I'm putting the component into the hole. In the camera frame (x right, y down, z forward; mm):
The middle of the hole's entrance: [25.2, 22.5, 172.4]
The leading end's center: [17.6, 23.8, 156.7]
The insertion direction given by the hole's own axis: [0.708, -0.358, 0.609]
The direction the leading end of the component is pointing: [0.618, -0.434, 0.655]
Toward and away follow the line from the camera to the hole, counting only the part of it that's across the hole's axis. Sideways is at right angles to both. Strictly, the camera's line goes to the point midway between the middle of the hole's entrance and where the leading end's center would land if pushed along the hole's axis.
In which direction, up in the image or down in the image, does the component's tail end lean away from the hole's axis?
down
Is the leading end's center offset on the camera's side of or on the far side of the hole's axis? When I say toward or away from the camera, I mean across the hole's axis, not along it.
camera's side
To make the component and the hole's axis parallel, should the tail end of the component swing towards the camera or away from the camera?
away
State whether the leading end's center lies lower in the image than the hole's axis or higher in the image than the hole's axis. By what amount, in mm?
higher, 0.3 mm
